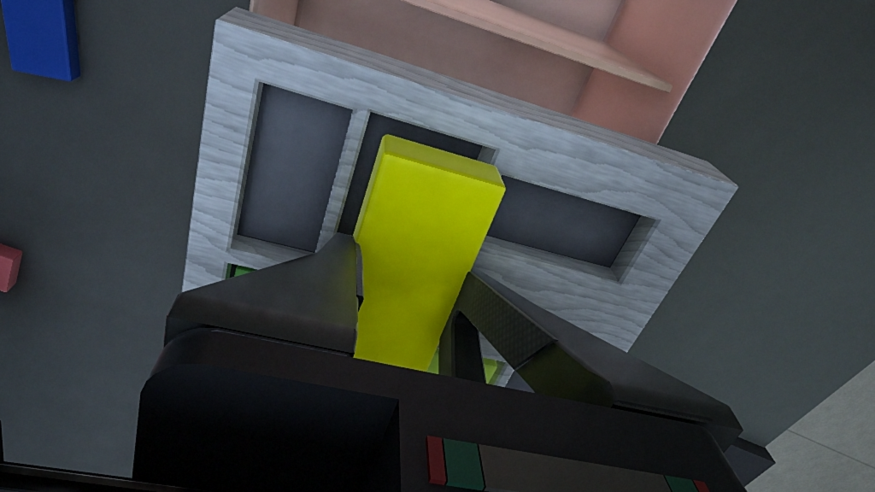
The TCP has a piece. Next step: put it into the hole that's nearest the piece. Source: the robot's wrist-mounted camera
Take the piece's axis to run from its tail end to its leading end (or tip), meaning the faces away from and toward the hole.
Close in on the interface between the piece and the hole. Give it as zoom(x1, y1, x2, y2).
zoom(230, 10, 680, 460)
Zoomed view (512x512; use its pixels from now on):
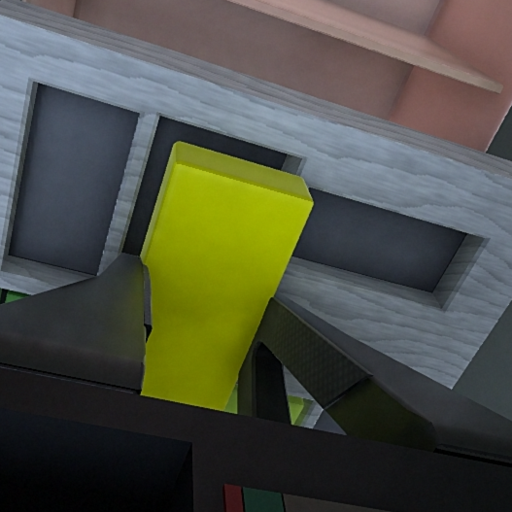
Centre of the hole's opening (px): [191, 259]
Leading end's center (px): [200, 272]
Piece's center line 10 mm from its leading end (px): [201, 297]
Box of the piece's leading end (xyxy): [109, 137, 305, 379]
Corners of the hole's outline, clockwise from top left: [158, 113], [306, 158], [217, 371], [93, 345]
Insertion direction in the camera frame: [-0.07, -0.53, 0.85]
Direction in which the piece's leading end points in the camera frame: [-0.08, -0.51, 0.86]
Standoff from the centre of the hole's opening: 2.7 mm
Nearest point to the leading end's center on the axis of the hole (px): [191, 265]
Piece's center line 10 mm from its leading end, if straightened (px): [201, 297]
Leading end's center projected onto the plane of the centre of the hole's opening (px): [200, 266]

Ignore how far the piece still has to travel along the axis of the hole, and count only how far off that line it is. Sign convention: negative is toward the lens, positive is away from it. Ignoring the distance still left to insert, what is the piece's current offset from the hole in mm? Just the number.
2.1

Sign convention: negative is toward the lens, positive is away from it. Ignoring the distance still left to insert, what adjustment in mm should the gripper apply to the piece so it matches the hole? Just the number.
-2.1

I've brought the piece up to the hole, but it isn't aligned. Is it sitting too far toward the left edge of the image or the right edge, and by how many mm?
The right edge, 1.9 mm

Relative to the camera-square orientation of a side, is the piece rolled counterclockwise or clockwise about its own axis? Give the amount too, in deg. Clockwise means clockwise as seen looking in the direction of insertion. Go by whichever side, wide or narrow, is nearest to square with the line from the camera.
Clockwise, 20°

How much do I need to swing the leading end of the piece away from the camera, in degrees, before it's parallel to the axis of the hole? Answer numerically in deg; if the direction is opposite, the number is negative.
-1

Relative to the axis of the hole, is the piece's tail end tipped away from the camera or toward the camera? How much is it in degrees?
Toward, 1°
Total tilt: 1°
